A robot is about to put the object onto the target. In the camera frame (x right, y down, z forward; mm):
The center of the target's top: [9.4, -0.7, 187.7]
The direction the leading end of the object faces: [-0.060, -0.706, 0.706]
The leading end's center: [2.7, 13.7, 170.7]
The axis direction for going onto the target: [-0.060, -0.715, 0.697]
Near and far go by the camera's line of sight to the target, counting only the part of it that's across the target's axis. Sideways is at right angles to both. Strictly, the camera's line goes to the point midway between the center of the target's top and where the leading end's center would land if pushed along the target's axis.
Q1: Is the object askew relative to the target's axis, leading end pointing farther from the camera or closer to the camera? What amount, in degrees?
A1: 1° farther
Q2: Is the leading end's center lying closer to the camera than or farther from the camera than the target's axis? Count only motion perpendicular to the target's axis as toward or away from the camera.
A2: closer
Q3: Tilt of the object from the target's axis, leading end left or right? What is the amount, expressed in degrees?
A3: 0°
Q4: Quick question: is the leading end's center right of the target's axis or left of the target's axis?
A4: left
